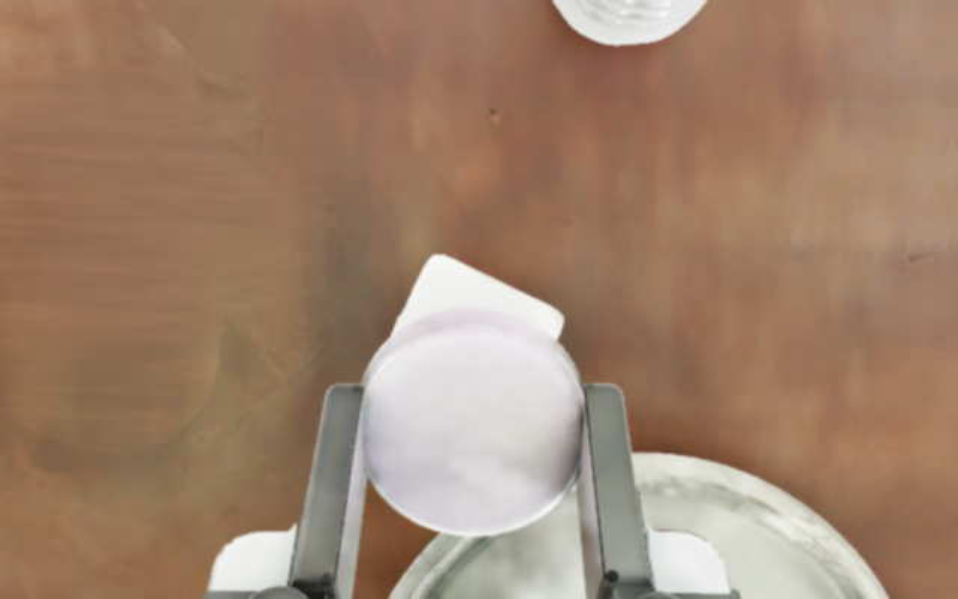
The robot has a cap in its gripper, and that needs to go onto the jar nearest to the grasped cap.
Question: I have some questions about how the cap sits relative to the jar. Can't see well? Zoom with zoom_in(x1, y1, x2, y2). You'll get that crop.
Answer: zoom_in(250, 130, 690, 570)
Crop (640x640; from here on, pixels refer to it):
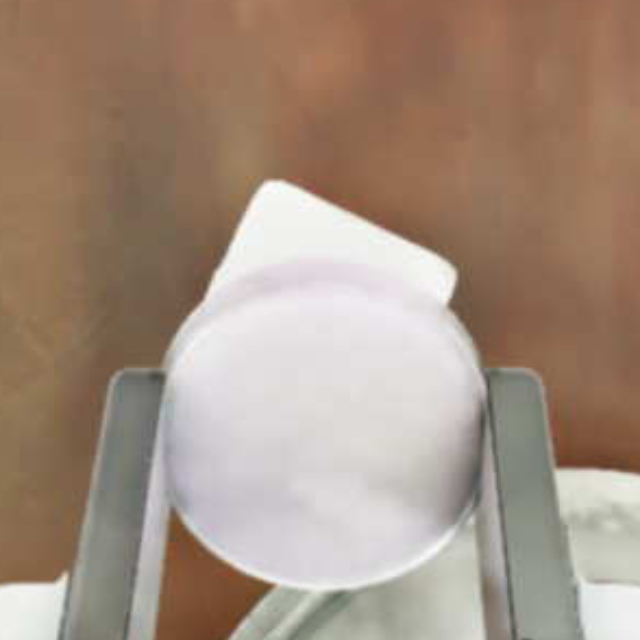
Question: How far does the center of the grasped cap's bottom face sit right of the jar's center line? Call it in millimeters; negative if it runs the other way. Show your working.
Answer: Leading end at [323, 411], jar at [316, 331]
Gap along the axis ≈ 33.8 mm
Pushed straight on, it lands at [322, 379]
Its miss has a component of 6.3 px right
Scale that way ≈ 6.03 px/mm
Offset = 6.3 / 6.03 = 1.0 mm
Answer: +1.0
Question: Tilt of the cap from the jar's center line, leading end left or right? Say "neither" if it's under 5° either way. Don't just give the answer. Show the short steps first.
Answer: Leading end at [323, 411]
10 mm back along its center line: [324, 444]
If it were straight, that would be at [324, 424]
The difference has a component of 0.4 px right
At about 7.95 px/mm, that's 0.4 / 7.95 = 0.1 mm
Its tail end leans asin(0.1 / 10) = 1° that way, so its leading end points left
Answer: neither
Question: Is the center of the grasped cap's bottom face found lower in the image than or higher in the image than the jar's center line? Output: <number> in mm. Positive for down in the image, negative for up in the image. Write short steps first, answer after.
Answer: Leading end at [323, 411], jar at [316, 331]
Gap along the axis ≈ 33.8 mm
Pushed straight on, it lands at [322, 379]
Its miss has a component of 47.9 px down in the image
Scale that way ≈ 6.03 px/mm
Offset = 47.9 / 6.03 = 7.9 mm
Answer: +7.9
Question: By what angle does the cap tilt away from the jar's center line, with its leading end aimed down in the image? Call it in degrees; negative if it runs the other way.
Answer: -16
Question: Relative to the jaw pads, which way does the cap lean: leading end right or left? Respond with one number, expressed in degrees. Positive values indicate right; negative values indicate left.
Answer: -1
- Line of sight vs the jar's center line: 5°
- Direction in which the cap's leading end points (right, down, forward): [-0.02, -0.27, 0.96]
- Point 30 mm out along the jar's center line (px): [315, 349]
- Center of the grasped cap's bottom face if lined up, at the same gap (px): [315, 352]
